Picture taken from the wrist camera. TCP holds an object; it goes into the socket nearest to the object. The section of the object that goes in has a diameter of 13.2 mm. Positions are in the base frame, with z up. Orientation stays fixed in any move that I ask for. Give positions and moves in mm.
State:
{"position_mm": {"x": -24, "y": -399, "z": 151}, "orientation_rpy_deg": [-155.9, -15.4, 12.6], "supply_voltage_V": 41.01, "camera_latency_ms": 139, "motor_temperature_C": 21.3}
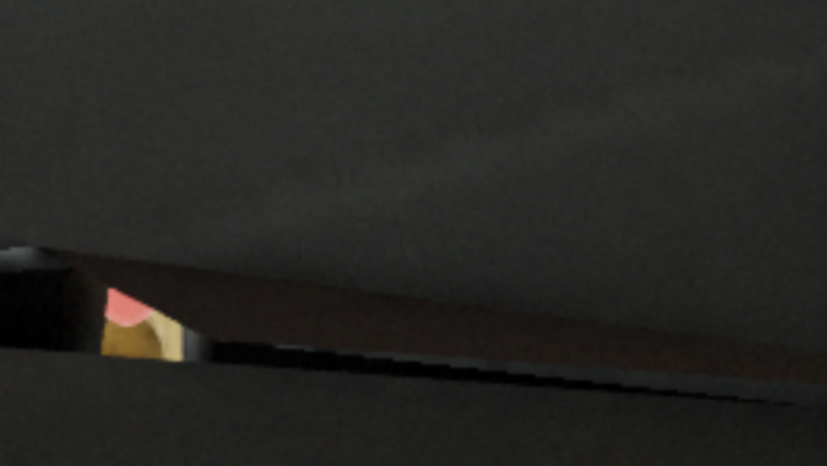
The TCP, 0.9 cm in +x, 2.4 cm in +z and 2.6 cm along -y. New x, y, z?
{"x": -15, "y": -425, "z": 175}

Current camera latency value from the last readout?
139 ms
